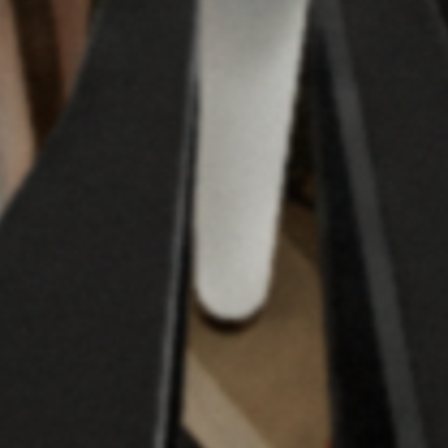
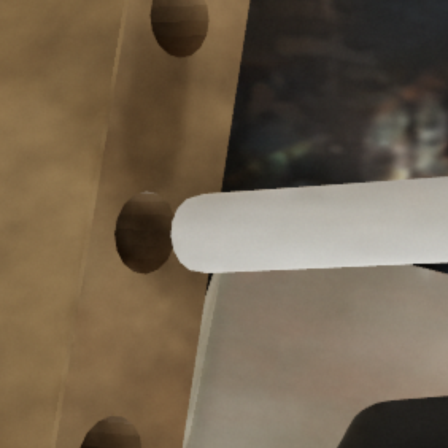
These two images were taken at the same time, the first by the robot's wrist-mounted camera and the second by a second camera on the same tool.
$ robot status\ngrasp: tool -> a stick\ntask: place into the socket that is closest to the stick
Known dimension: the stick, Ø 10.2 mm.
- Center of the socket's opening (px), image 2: [146, 232]
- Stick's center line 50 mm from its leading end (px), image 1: [239, 172]
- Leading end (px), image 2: [198, 233]
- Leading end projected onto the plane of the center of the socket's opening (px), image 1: [227, 298]
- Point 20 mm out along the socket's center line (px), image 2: [260, 236]
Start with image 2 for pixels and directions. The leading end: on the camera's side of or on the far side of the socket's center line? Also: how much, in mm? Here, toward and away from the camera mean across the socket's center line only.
Camera's side, 0.2 mm
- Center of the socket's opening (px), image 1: [228, 298]
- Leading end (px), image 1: [232, 284]
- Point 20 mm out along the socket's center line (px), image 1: [238, 268]
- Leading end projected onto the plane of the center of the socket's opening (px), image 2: [145, 232]
